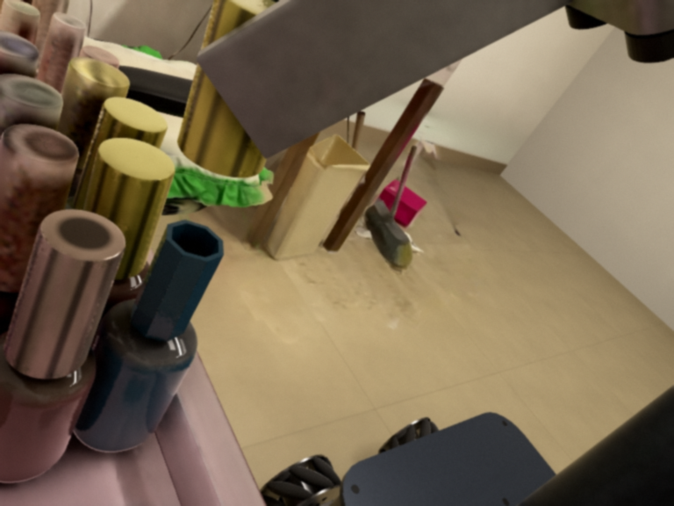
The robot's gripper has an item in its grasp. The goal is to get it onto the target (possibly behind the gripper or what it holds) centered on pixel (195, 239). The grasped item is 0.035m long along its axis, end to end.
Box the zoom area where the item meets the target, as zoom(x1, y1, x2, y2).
zoom(10, 0, 430, 420)
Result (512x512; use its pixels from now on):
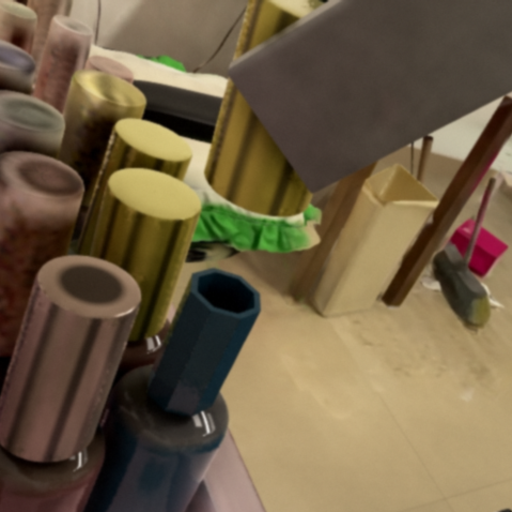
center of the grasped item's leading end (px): (257, 188)
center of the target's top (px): (226, 292)
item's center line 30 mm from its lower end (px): (304, 38)
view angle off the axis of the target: 55.1 degrees
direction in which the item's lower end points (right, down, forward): [-0.39, 0.77, 0.51]
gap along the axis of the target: 24 mm
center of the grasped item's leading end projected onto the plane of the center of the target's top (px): (215, 281)
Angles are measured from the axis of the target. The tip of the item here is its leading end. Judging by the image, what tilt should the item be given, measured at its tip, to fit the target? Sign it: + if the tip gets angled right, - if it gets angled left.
-6.1°
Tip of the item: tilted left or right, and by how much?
Right by 6.1°
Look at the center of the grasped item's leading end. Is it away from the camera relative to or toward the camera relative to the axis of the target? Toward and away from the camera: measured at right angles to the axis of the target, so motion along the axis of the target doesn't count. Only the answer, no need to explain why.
away
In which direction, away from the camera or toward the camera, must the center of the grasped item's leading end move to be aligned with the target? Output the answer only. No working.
toward
